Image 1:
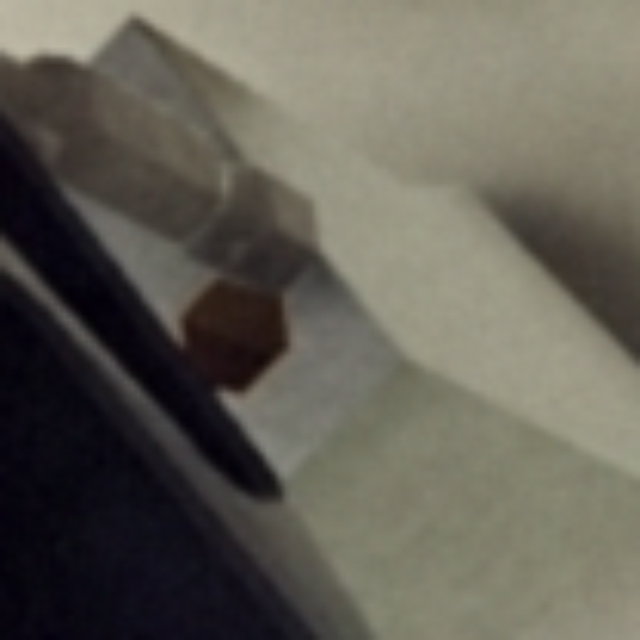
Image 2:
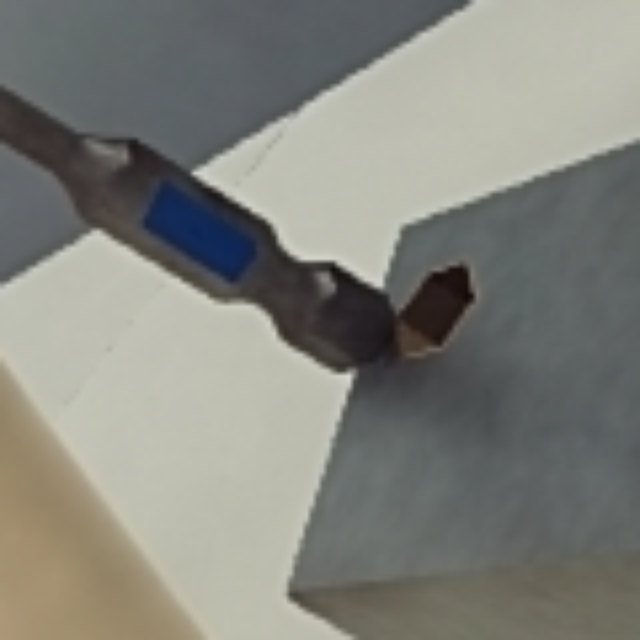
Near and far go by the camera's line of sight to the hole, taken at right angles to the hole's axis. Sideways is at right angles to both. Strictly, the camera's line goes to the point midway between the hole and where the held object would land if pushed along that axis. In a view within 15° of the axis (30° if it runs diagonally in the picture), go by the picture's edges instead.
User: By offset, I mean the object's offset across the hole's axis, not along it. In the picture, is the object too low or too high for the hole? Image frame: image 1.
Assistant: It's too high in the picture.
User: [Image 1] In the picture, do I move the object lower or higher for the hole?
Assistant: Move it lower in the picture.
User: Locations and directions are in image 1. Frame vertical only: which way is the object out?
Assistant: Toward the top
